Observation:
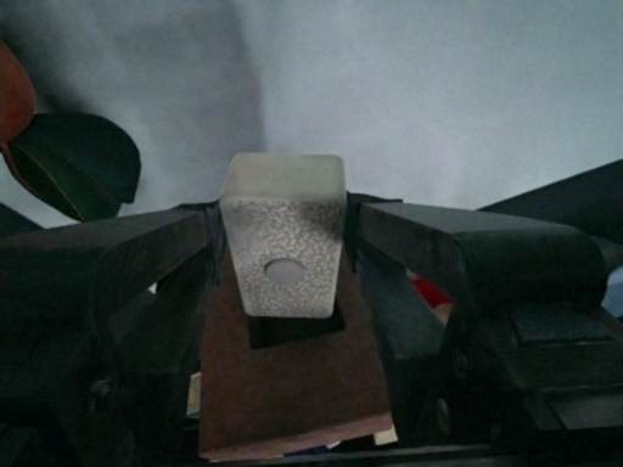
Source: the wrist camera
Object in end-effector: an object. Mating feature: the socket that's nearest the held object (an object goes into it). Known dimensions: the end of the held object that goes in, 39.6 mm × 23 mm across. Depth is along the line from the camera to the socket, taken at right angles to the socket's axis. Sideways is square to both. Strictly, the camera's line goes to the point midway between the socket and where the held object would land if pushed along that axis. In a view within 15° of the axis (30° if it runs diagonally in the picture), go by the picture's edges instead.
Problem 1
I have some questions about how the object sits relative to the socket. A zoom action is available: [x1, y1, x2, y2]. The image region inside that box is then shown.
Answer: [130, 140, 380, 390]
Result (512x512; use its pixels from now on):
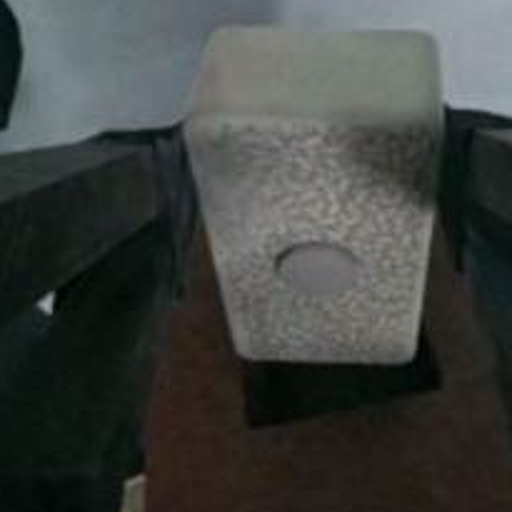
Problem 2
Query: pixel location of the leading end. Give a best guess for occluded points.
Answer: (328, 319)
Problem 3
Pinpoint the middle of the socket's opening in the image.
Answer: (336, 351)
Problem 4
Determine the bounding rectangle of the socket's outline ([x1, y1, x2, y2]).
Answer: [238, 279, 445, 431]
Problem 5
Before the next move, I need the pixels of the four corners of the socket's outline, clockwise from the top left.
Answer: (238, 318), (417, 279), (445, 387), (245, 431)
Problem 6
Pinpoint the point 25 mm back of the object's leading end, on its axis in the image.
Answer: (323, 253)
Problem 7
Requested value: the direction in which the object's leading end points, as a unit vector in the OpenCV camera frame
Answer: [0.00, 0.67, 0.74]
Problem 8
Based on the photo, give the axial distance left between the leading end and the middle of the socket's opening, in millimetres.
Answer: 6
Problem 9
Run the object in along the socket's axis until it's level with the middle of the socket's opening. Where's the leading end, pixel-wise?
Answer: (332, 329)
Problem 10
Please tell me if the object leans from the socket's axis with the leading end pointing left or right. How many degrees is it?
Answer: 8.4° left
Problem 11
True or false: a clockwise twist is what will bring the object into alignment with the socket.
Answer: False
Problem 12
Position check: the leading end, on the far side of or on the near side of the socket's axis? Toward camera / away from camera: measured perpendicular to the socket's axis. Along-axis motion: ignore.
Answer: far side
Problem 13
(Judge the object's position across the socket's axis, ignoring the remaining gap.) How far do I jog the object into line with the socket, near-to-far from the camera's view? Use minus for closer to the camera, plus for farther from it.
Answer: -6 mm
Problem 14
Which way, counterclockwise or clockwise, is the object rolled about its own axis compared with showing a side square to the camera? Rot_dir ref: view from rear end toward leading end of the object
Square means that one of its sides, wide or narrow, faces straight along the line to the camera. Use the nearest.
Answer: clockwise
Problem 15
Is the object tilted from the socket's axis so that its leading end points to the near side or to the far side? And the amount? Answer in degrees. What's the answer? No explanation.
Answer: 2.0° to the near side
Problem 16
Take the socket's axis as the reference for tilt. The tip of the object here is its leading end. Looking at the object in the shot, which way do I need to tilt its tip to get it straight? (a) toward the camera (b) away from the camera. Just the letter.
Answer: b
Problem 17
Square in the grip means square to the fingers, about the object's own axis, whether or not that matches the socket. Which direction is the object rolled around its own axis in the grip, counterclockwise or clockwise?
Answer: clockwise
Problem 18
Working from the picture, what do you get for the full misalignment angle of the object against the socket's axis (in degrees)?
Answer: 8.6
